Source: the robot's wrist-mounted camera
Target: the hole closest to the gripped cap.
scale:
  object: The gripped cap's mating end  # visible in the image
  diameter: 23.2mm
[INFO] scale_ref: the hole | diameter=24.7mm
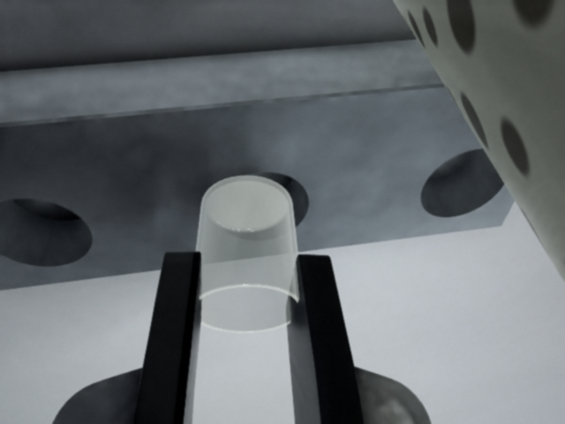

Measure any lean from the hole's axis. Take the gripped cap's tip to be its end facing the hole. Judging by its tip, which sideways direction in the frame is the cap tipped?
Right
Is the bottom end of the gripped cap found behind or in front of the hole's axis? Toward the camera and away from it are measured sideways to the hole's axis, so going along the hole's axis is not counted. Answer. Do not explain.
In front
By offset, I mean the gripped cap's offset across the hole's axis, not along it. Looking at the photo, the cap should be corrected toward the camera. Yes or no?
No
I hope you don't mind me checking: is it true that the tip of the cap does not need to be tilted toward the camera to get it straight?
Yes
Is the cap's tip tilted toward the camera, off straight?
Yes.
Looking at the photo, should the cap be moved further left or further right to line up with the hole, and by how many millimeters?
Further right, 3.7 mm
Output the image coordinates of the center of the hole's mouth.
(262,209)
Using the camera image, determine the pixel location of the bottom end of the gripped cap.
(247,204)
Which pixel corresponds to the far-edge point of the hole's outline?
(266,240)
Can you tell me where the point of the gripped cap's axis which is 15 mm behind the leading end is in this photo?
(247,255)
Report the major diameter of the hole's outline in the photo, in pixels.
94 px
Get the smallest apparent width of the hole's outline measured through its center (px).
67 px
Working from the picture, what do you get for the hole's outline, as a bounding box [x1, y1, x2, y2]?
[214, 172, 308, 240]
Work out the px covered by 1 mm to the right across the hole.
3.8
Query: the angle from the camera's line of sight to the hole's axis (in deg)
44 degrees
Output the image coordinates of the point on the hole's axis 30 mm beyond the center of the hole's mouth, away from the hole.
(279,306)
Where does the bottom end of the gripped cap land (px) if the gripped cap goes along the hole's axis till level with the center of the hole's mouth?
(246,198)
